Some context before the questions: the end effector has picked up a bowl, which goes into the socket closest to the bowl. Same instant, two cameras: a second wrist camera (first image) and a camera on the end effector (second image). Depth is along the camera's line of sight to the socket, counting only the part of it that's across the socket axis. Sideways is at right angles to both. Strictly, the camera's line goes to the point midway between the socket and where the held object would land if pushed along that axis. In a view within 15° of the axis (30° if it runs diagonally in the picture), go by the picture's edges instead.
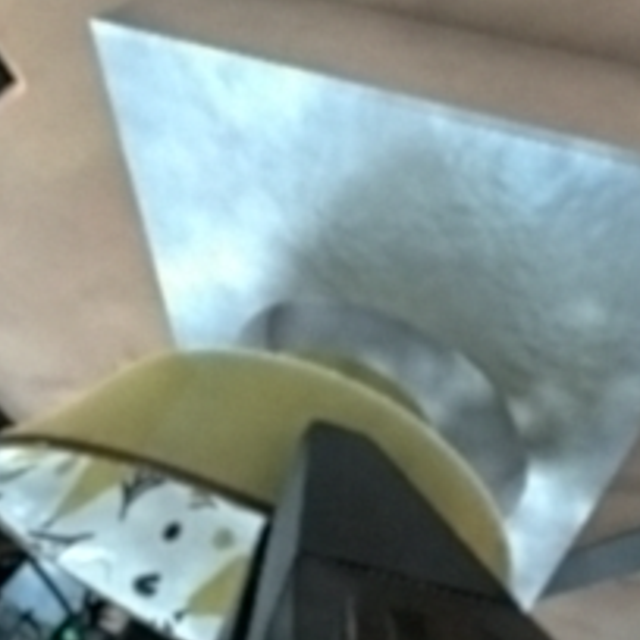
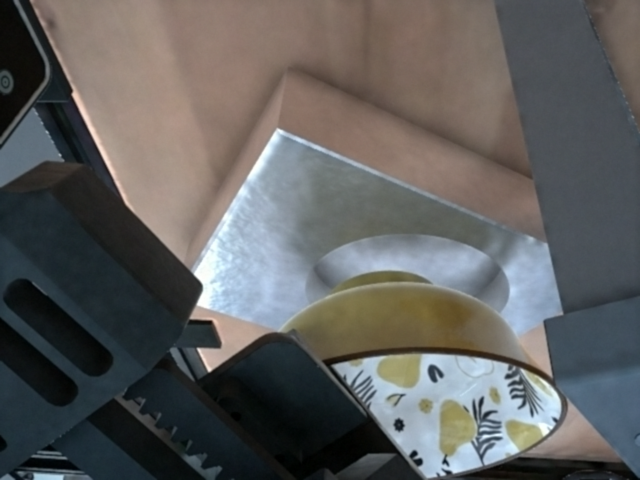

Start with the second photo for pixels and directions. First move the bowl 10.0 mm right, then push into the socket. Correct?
No. Tilt the bowl's back end 7° left, pivoting on its leading end. Then make that move, and guide it straight in.
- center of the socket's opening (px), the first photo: (367, 435)
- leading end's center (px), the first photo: (343, 419)
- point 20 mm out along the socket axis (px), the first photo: (333, 490)
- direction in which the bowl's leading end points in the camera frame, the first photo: [0.36, -0.78, 0.52]
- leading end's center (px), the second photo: (381, 304)
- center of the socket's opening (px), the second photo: (405, 296)
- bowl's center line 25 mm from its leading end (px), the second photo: (388, 356)
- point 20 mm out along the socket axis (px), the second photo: (405, 337)
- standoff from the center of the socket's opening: 4.2 mm
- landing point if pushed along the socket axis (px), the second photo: (381, 295)
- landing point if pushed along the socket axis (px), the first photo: (351, 408)
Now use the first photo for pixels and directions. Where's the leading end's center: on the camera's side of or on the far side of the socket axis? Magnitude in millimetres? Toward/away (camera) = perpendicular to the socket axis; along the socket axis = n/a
6.3 mm to the camera's side
